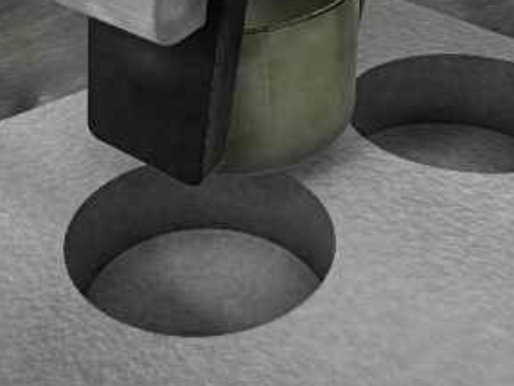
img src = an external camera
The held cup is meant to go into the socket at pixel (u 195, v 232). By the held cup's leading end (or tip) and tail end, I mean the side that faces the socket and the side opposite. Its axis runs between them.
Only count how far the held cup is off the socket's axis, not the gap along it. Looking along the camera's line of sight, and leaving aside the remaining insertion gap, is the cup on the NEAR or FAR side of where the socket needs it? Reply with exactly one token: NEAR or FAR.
FAR
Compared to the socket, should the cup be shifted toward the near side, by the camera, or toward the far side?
Toward the near side, 24.7 mm.
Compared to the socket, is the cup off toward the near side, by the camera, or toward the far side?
Toward the far side, 24.7 mm.
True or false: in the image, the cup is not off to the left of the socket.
True
